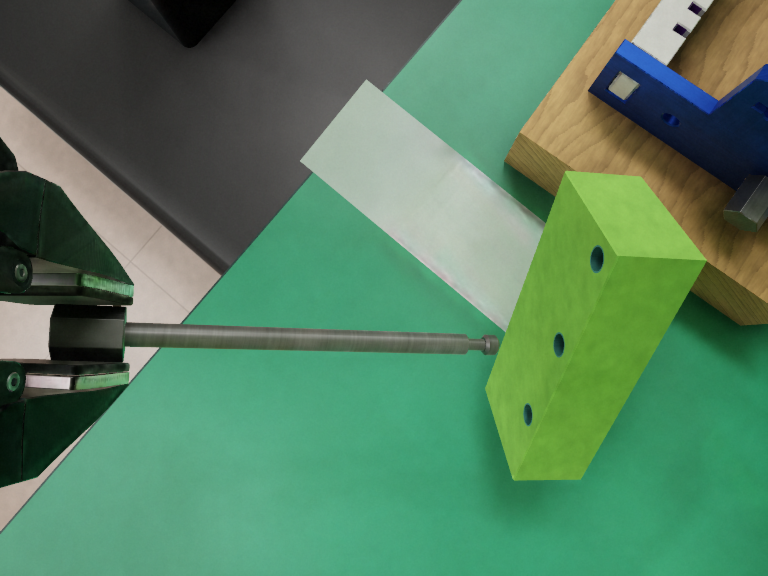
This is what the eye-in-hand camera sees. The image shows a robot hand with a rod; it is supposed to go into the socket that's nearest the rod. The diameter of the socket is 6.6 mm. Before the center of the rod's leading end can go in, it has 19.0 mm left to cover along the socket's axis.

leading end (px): (495, 345)
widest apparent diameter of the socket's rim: 22 px
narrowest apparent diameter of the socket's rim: 10 px
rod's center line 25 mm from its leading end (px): (416, 342)
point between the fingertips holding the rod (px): (76, 333)
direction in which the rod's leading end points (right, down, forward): [0.95, 0.05, 0.32]
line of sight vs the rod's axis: 62°
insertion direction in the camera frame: [0.98, 0.04, 0.19]
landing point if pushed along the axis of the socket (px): (556, 346)
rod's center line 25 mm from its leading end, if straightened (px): (412, 343)
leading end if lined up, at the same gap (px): (497, 343)
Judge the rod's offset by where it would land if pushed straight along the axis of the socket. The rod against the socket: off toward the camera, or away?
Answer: away
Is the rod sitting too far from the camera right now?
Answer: Yes
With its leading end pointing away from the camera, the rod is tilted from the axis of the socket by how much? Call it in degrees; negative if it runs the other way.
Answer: +8
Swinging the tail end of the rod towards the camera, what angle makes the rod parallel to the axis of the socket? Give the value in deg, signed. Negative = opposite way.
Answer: -8
